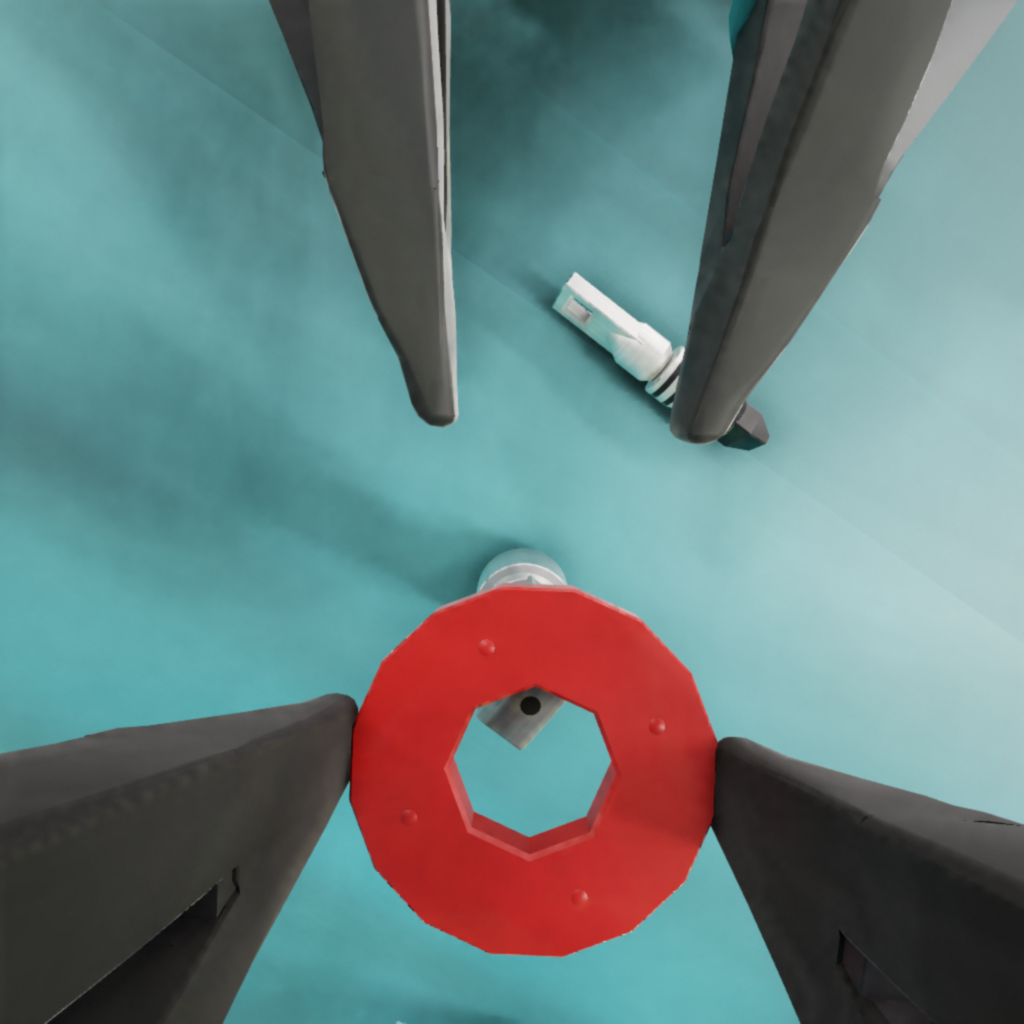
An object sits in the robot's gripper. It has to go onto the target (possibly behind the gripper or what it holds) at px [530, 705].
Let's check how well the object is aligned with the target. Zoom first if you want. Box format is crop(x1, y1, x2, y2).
crop(330, 500, 840, 1010)
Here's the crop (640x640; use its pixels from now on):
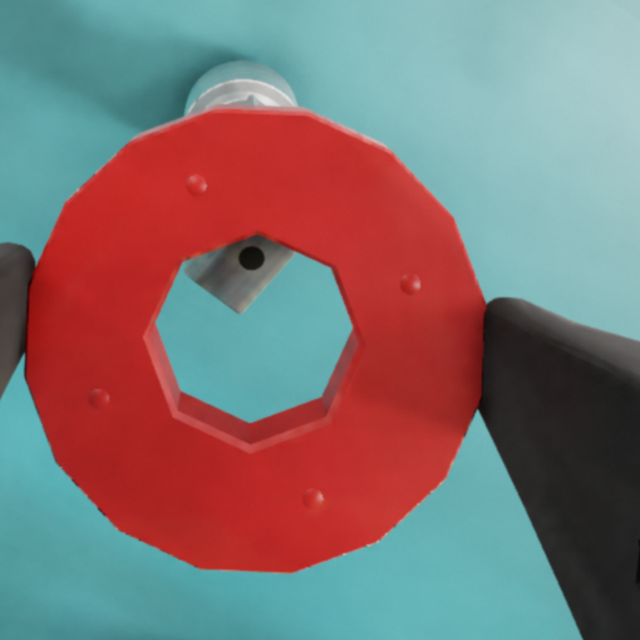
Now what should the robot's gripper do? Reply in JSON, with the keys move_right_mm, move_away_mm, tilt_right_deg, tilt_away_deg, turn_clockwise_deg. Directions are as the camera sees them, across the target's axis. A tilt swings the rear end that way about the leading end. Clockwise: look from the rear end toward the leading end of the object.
{"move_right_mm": 0.3, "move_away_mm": -0.2, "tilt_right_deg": 0, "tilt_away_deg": 11, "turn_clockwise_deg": 0}
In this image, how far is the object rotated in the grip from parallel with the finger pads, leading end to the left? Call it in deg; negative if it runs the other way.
+1.1
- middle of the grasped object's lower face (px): [253, 320]
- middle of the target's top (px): [251, 258]
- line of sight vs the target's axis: 28.9 degrees
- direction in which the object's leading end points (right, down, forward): [0.01, 0.01, 1.00]
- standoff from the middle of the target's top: 11.7 mm
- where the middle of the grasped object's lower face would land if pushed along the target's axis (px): [249, 260]
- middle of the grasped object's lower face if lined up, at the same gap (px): [256, 318]
